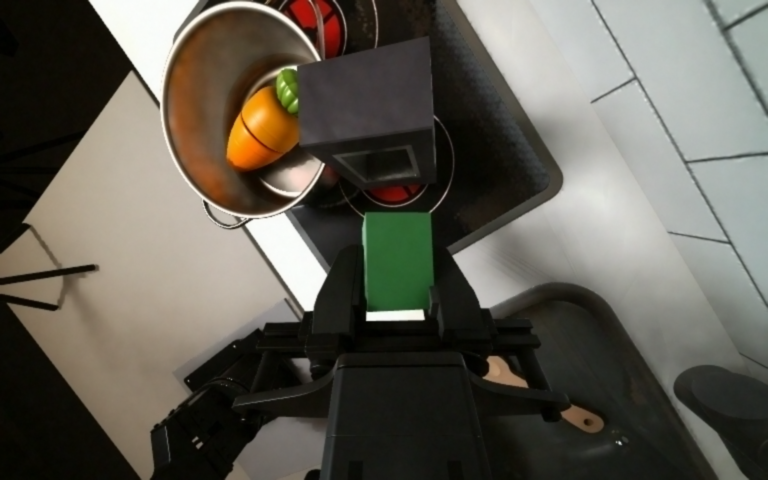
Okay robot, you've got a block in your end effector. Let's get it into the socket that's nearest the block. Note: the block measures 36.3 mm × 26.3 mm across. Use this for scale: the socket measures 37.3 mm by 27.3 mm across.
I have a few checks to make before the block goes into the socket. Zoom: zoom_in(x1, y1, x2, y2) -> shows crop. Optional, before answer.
zoom_in(240, 30, 520, 310)
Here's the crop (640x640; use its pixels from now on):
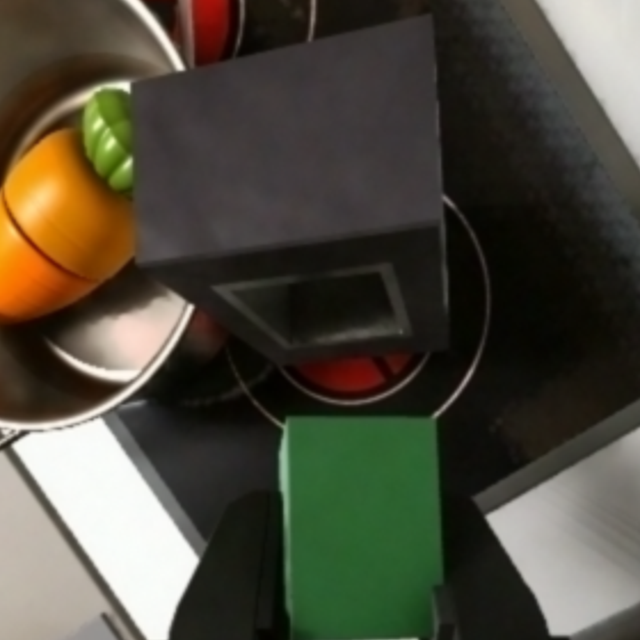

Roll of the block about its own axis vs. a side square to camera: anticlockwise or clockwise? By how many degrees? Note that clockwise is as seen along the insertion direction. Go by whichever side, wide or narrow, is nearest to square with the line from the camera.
9 degrees clockwise
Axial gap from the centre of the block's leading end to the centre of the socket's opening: 25.5 mm
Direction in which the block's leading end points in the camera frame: [-0.02, -0.99, 0.11]
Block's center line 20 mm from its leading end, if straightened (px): [350, 534]
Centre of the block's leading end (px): [346, 436]
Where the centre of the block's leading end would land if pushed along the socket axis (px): [342, 313]

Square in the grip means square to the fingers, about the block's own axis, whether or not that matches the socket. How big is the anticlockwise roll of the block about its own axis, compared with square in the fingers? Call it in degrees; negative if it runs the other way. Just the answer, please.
-8
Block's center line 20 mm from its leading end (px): [349, 535]
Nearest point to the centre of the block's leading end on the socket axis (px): [331, 437]
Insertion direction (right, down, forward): [-0.04, -1.00, 0.03]

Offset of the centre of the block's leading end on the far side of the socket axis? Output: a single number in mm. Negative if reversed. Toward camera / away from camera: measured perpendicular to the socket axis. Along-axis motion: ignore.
-0.7
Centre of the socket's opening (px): [327, 315]

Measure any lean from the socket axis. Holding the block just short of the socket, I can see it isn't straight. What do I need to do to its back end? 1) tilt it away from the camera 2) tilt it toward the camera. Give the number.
1

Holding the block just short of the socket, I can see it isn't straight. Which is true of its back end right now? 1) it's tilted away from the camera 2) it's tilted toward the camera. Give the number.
2

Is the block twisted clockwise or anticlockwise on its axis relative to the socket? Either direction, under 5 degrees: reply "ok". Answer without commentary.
Clockwise

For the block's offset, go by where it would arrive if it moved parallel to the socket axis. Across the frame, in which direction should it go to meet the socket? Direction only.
left

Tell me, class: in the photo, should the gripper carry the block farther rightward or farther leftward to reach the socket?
It should carry it farther leftward.
